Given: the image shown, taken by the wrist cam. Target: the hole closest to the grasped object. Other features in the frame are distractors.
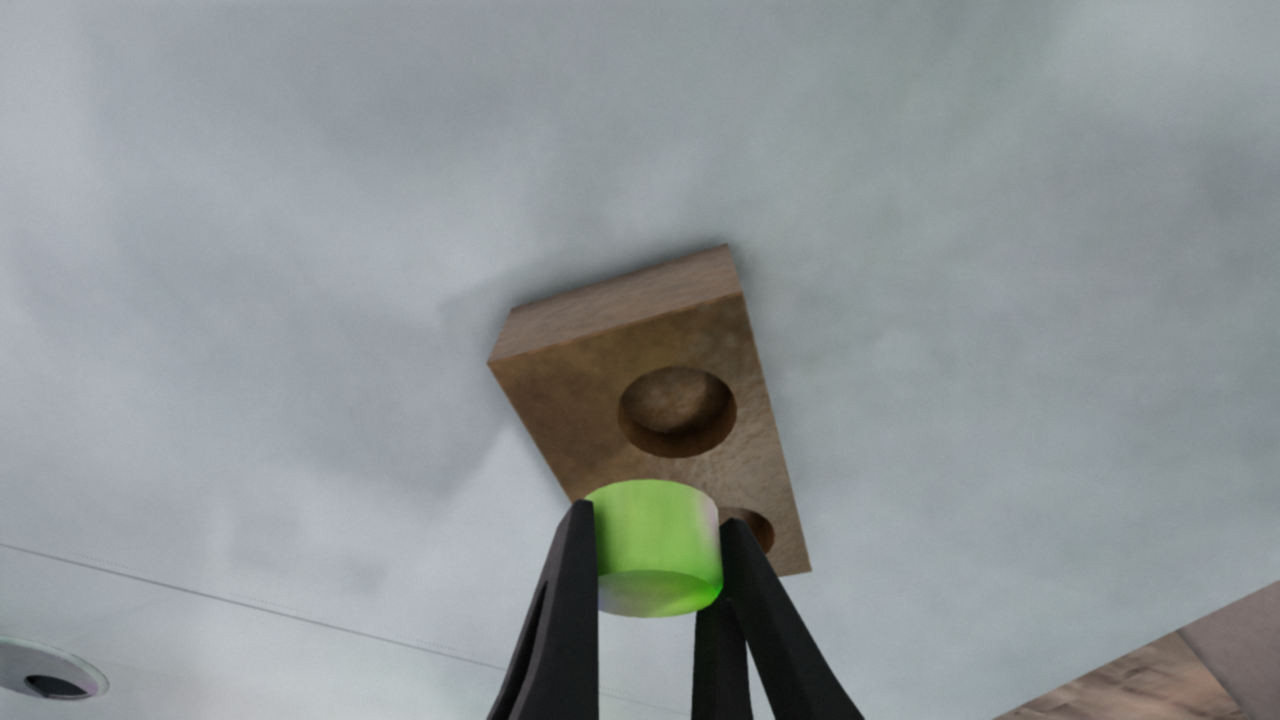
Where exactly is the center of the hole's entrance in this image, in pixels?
(676, 415)

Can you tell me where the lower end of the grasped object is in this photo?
(647, 515)

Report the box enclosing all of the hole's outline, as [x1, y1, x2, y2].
[616, 365, 737, 458]

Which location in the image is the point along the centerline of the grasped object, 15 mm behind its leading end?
(647, 585)

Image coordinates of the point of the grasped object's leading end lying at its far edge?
(649, 544)

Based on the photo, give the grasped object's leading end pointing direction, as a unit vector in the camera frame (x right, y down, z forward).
[0.01, -0.73, 0.68]

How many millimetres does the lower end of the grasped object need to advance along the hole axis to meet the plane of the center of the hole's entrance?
28 mm

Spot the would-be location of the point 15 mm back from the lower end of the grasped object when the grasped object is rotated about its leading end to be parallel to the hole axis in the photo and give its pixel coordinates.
(647, 577)

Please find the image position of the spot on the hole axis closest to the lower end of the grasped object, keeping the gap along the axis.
(682, 501)

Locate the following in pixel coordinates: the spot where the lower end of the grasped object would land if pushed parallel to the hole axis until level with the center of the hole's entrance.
(648, 428)

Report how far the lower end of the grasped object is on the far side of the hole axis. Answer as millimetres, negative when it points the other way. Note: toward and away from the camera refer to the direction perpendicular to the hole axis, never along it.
4

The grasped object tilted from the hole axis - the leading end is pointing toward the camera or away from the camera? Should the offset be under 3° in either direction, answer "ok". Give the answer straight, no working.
toward

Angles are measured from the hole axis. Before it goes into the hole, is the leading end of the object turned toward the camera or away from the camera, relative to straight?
toward

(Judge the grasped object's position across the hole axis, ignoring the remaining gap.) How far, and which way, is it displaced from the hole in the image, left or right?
7 mm left

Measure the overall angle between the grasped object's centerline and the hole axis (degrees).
12.9°
